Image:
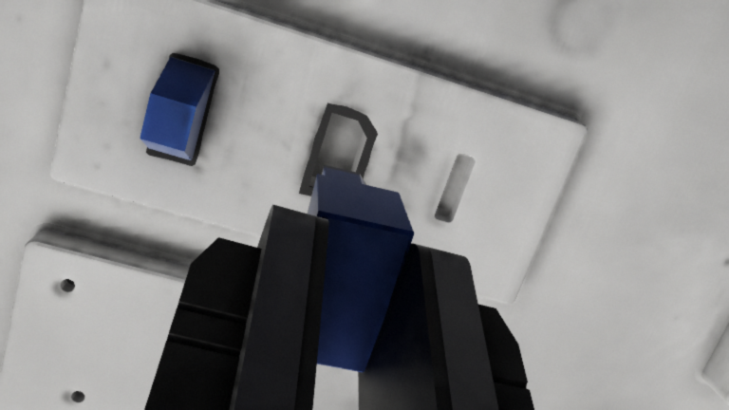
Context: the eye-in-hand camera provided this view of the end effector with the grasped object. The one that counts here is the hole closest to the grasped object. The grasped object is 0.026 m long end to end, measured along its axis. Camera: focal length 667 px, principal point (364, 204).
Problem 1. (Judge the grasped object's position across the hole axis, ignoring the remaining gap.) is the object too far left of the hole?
yes
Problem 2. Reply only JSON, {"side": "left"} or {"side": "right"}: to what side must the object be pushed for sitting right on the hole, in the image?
{"side": "right"}
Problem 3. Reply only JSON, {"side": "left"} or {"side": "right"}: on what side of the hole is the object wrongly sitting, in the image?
{"side": "left"}
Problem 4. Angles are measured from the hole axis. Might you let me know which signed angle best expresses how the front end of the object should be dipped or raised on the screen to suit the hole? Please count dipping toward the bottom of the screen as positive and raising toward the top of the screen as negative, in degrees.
+2°
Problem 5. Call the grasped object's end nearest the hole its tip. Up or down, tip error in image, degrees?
Up 2°
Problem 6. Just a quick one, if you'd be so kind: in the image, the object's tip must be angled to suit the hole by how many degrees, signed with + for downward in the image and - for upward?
+2°
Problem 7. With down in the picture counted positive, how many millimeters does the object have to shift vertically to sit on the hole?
1.7 mm
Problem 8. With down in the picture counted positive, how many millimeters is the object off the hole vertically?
-1.7 mm
